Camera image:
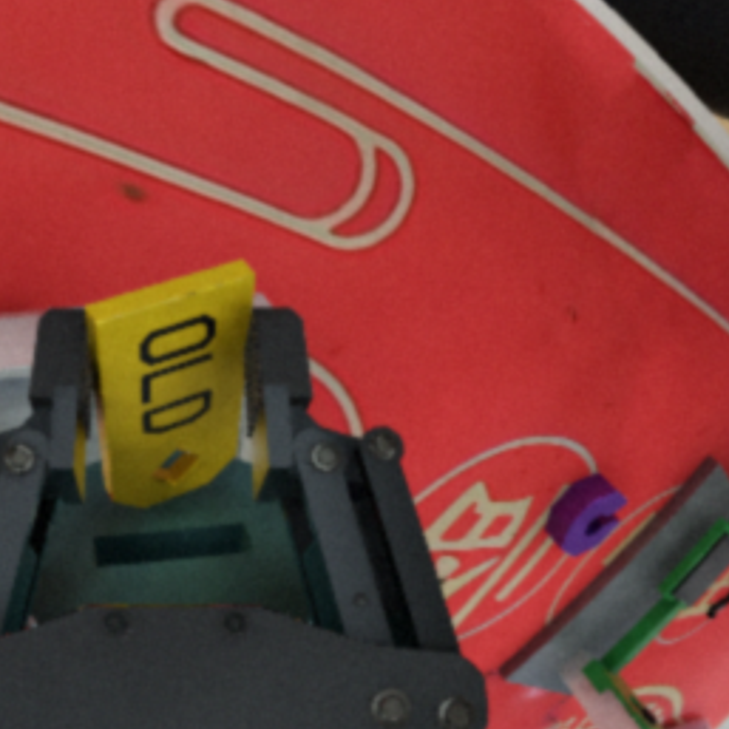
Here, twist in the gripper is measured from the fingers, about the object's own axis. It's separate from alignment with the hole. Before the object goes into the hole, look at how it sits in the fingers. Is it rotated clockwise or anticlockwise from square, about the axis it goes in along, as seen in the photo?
It's rotated anticlockwise from square.

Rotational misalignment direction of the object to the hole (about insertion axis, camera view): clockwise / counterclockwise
counterclockwise

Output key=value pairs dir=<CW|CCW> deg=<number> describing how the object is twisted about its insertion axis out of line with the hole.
dir=CCW deg=17

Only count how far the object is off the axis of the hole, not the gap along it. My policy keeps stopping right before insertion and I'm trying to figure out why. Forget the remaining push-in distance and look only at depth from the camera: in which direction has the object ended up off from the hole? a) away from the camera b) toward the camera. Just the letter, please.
a

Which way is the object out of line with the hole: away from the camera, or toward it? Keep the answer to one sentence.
It is out of line away from the camera.

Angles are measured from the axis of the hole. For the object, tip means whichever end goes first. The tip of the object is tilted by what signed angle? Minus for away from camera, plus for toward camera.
-14°

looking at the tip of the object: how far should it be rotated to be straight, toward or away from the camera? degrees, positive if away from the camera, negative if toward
-14°
